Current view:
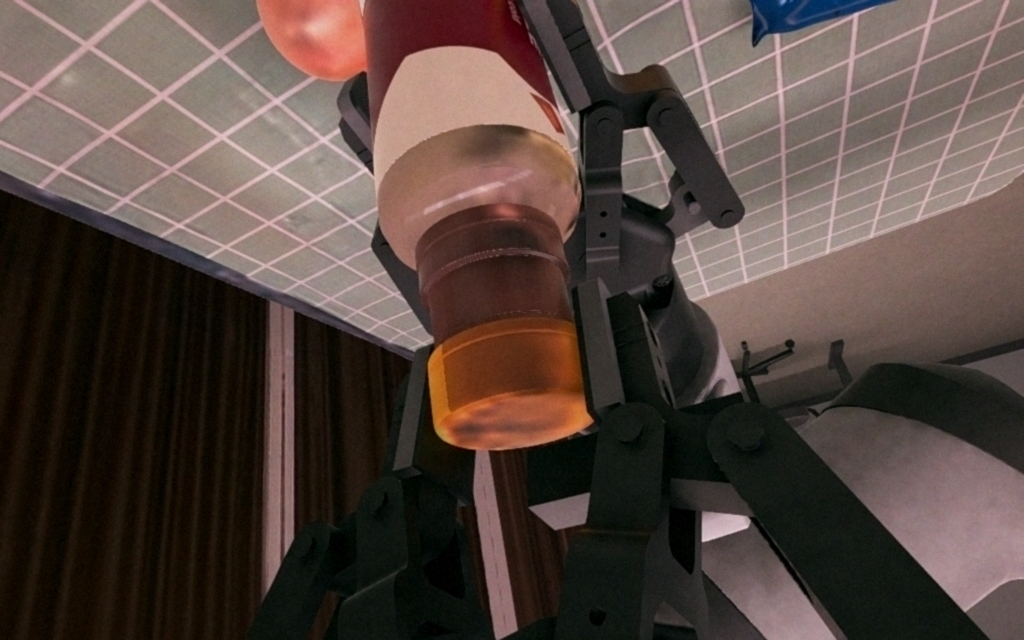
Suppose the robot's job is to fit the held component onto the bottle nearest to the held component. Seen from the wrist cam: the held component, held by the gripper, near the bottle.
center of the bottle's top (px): (506, 344)
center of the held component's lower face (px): (511, 358)
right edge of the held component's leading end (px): (592, 345)
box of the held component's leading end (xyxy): [427, 316, 592, 392]
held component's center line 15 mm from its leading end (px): (520, 418)
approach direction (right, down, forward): [-0.18, -0.89, 0.42]
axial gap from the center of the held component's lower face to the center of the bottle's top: 0.0038 m
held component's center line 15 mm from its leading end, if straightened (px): (523, 419)
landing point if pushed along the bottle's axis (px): (508, 344)

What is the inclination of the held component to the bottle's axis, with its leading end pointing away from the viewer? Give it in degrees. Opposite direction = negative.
4

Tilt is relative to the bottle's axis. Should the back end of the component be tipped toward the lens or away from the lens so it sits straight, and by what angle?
Away from the lens, 4°

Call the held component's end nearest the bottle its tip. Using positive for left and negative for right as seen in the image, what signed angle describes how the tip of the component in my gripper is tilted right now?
-2°

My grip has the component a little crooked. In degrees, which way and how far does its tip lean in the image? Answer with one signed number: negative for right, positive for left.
-2°
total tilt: 5°
